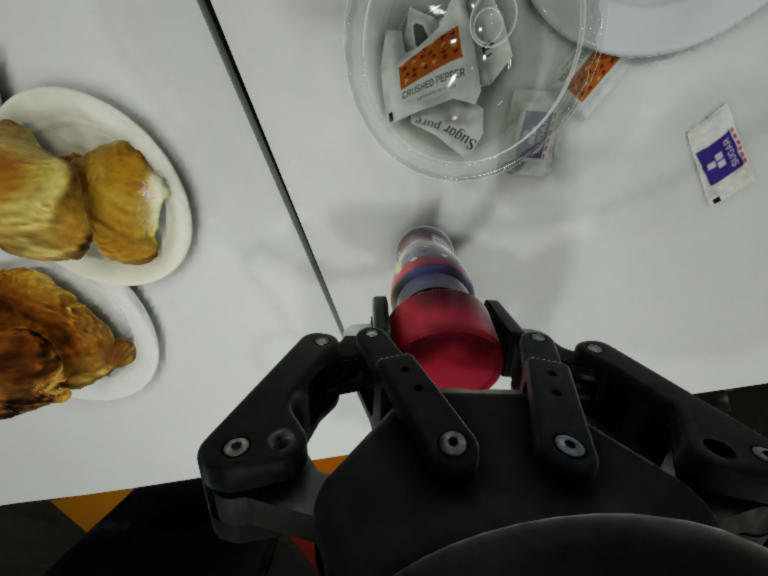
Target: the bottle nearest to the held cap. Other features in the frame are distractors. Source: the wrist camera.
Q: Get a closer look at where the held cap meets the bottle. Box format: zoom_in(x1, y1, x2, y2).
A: zoom_in(350, 250, 500, 400)
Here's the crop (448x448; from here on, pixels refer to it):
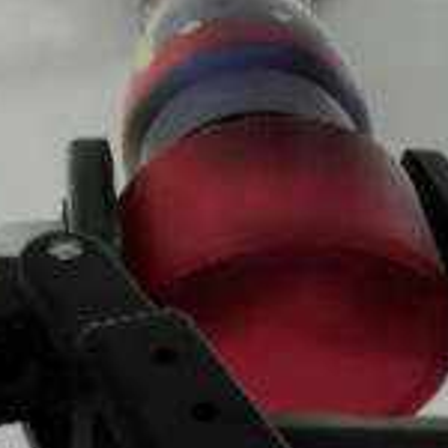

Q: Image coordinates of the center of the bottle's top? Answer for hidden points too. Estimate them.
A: (257, 218)

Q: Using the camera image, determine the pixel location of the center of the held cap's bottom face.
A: (259, 236)

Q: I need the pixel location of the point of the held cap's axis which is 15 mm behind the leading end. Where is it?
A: (271, 303)

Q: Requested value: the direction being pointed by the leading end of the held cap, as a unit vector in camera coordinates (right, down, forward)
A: [0.01, -0.59, 0.80]

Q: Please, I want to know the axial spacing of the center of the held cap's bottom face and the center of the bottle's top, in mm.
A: 6.1

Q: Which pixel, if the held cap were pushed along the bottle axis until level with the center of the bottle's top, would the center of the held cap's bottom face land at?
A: (256, 217)

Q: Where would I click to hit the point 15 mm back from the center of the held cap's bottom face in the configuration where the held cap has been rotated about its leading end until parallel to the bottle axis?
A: (269, 290)

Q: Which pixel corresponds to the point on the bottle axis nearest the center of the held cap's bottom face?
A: (260, 238)

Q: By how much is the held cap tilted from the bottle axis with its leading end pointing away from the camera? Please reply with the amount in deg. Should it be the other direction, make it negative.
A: -11

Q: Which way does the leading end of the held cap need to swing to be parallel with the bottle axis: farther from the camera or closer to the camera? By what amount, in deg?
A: 11° farther
